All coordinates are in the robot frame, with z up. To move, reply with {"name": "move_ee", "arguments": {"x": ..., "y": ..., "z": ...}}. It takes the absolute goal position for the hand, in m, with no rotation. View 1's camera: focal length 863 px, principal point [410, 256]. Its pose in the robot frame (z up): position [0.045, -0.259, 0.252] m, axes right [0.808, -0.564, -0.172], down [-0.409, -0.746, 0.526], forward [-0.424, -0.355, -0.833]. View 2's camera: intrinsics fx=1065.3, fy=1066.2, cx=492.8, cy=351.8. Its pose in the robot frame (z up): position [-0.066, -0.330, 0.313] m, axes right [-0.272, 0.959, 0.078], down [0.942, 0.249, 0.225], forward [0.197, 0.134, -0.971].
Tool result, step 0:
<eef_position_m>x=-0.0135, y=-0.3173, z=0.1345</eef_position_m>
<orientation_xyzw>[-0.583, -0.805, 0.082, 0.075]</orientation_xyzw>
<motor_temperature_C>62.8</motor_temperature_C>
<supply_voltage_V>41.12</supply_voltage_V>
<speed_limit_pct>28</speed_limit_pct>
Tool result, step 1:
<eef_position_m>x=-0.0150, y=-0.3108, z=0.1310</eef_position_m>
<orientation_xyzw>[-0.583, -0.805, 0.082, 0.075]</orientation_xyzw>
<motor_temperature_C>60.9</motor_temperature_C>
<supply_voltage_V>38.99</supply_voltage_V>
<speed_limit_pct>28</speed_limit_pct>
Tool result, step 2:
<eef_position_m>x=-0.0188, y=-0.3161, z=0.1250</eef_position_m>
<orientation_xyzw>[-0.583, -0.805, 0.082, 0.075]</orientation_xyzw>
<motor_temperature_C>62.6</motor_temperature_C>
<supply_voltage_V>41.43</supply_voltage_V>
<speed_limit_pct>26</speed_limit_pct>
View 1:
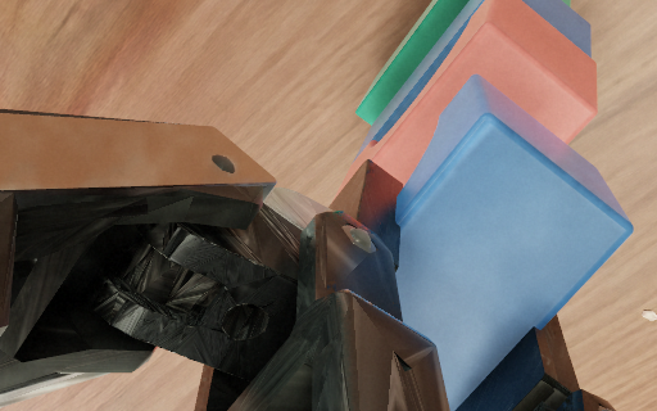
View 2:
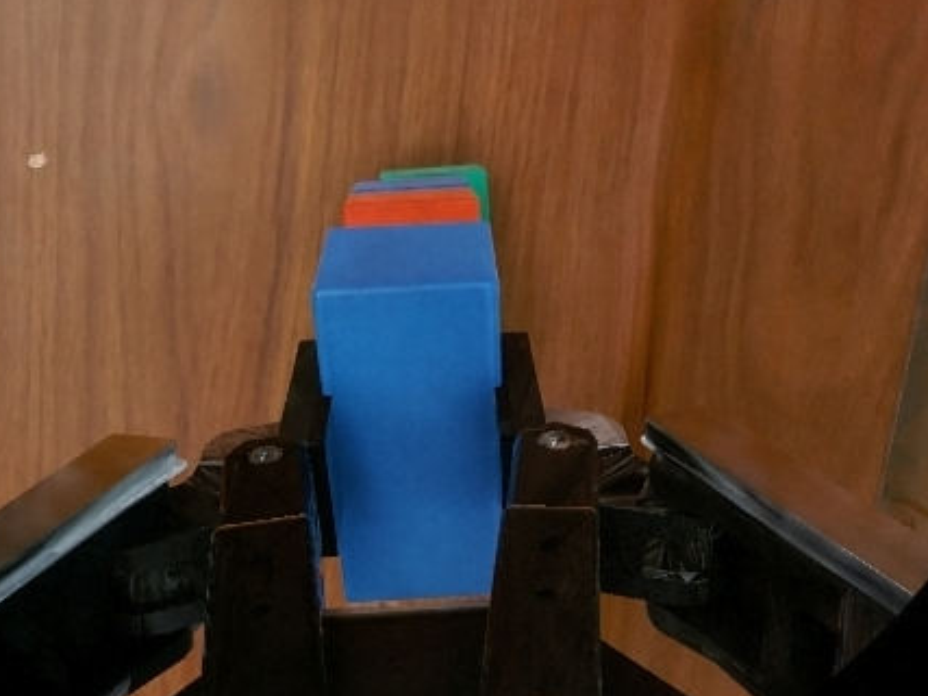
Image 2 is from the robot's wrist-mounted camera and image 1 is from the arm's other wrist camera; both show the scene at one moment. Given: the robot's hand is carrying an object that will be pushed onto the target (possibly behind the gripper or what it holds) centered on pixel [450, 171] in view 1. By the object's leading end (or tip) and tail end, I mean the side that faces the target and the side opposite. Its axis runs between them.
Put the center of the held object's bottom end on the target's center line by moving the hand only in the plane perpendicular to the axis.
{"name": "move_ee", "arguments": {"x": -0.0188, "y": -0.3154, "z": 0.1250}}
